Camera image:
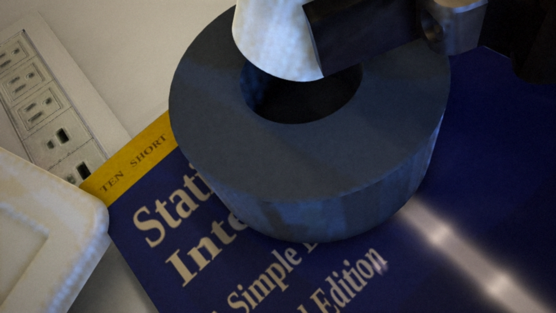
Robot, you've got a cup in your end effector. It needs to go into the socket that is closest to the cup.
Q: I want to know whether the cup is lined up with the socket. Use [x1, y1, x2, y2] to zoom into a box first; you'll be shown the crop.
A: [170, 0, 430, 260]
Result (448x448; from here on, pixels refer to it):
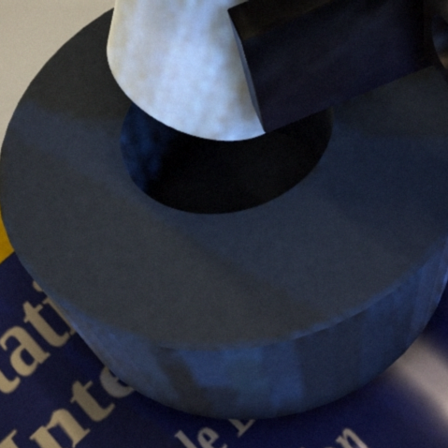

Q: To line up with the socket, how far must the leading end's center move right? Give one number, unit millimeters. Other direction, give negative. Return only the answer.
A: 2.4

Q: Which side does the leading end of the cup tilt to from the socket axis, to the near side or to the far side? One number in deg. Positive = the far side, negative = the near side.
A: -1.1

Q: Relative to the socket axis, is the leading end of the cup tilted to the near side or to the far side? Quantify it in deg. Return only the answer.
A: 1.1° to the near side

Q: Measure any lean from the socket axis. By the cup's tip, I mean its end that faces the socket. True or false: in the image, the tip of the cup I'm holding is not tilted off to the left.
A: False

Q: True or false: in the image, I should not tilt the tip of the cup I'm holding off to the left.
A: True

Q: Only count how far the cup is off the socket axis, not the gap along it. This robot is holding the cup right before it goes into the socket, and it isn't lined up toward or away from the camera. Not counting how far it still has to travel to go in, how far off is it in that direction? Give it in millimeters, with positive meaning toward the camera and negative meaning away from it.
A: -3.5 mm

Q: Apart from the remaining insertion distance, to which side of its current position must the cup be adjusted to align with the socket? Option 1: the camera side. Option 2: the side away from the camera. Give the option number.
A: 1
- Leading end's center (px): [199, 73]
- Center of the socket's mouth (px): [223, 124]
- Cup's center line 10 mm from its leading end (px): [216, 31]
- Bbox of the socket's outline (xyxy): [120, 46, 332, 213]
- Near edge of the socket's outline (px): [244, 210]
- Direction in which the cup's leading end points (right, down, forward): [-0.29, 0.54, 0.79]
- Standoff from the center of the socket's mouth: 12.0 mm
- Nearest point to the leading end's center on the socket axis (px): [214, 82]
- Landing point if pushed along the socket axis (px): [209, 114]
